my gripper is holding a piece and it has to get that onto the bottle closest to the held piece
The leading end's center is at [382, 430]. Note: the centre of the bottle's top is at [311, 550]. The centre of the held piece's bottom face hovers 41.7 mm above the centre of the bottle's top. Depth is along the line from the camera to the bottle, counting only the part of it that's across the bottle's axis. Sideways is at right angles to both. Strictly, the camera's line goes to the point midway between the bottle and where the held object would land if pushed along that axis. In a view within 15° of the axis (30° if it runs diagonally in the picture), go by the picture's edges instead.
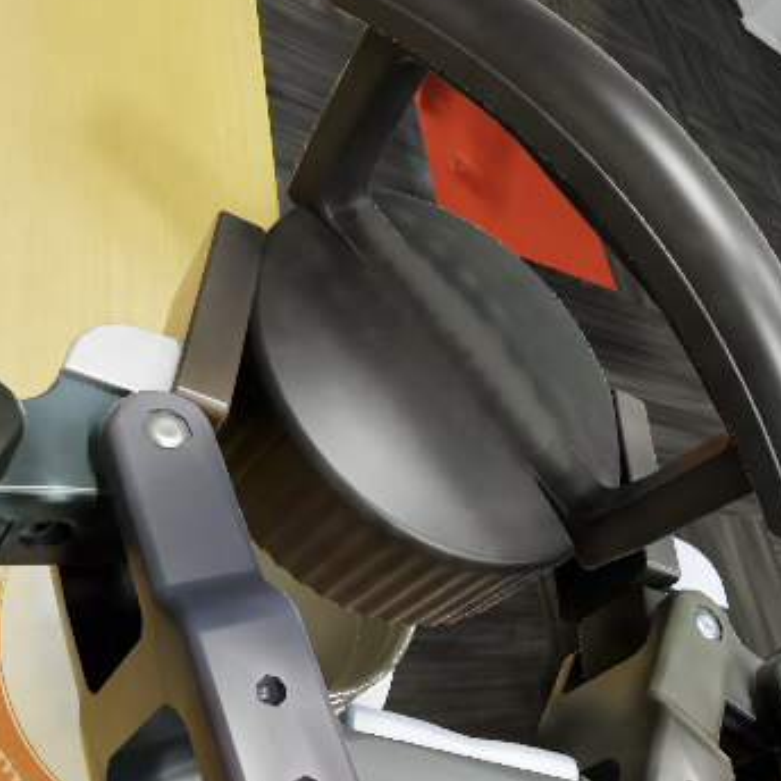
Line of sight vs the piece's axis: 44°
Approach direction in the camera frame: [-0.61, 0.47, 0.64]
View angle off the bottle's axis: 38°
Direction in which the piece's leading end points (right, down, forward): [-0.54, 0.51, 0.67]
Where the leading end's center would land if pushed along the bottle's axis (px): [263, 519]
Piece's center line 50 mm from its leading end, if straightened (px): [598, 269]
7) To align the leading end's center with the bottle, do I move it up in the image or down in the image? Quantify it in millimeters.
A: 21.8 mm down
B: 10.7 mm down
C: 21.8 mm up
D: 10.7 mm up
B
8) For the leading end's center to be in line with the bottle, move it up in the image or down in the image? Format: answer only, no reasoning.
Down
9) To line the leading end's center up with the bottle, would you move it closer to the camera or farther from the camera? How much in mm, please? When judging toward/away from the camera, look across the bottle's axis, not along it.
Farther, 5.6 mm
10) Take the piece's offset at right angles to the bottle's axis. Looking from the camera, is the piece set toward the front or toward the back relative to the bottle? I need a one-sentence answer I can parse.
It is set toward the front.
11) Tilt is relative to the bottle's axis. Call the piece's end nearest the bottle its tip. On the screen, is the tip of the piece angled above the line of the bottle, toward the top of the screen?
No
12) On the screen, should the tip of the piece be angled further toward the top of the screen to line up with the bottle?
Yes
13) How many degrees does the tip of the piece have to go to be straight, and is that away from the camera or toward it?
2°, toward the camera
